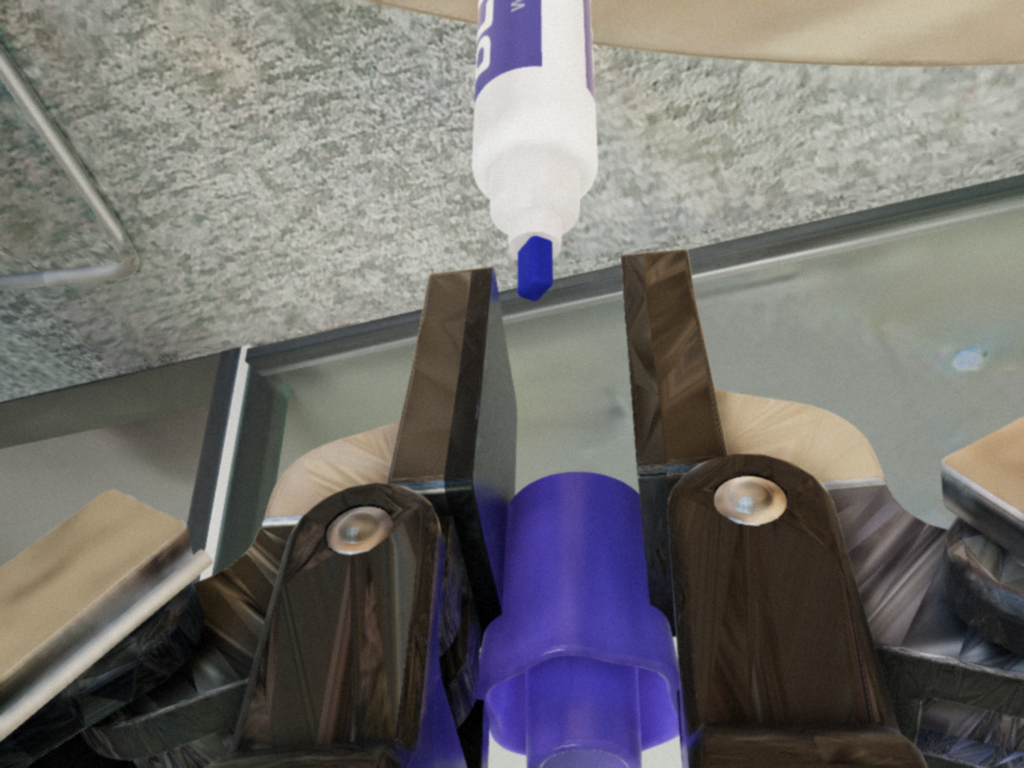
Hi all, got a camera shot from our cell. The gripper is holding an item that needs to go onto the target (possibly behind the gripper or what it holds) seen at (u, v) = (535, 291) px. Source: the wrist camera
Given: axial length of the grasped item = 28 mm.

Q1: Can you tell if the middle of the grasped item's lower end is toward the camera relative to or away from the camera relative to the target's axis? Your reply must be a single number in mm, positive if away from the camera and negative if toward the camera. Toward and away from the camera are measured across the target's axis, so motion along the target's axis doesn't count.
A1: -2.8

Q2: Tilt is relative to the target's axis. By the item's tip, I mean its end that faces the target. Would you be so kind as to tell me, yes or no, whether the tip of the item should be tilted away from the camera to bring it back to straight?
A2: No

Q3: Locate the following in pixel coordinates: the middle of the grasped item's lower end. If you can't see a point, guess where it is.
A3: (576, 521)

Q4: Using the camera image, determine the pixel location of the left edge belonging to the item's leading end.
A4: (503, 521)

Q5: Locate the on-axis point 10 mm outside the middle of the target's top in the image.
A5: (535, 358)

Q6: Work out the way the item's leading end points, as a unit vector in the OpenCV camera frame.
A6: [0.03, -0.65, 0.76]

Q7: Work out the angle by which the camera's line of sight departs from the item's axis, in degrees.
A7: 48 deg

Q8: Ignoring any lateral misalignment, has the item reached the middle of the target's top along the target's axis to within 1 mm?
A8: No

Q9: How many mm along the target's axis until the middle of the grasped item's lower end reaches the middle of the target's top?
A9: 32.4 mm

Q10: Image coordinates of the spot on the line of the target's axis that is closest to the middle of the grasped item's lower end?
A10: (535, 531)

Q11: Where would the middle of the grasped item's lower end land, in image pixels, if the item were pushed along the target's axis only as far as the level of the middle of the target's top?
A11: (570, 278)
